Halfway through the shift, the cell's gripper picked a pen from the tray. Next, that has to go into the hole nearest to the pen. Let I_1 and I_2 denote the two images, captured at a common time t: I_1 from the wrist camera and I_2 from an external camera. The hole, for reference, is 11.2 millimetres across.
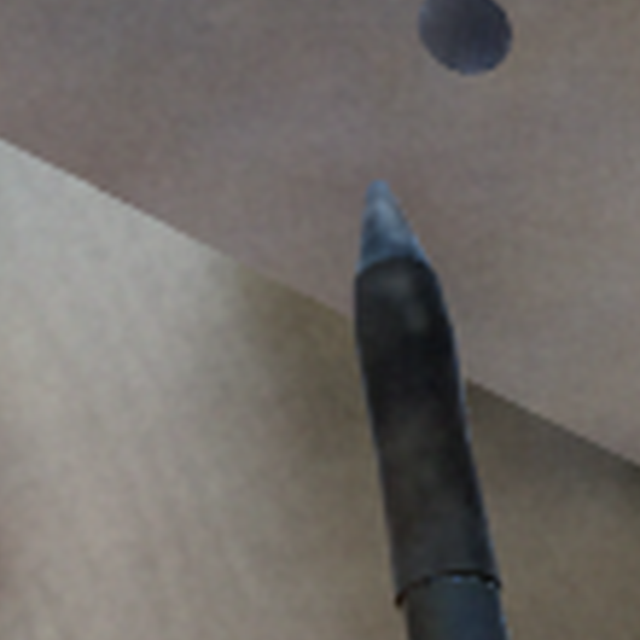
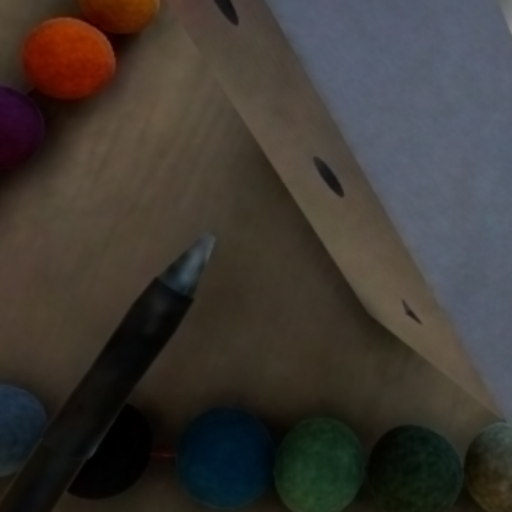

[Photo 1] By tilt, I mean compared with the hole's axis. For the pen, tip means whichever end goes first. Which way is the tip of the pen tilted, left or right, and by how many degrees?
Left, 22 degrees
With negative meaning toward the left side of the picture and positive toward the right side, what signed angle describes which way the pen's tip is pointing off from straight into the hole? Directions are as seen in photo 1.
-22°
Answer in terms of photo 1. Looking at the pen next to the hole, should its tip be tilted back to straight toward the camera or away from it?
Its tip should be tilted back away from the camera.
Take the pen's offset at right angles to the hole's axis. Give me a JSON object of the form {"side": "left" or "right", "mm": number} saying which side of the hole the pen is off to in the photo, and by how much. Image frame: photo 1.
{"side": "left", "mm": 4.1}
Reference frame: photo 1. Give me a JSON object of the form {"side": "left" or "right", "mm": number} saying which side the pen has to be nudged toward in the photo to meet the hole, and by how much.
{"side": "right", "mm": 4.1}
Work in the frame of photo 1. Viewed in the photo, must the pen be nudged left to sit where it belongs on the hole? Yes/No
No
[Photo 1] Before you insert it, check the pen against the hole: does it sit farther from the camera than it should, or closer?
Farther
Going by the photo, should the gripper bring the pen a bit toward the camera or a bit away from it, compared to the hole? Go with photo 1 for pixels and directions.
A bit toward the camera, 1.5 mm.
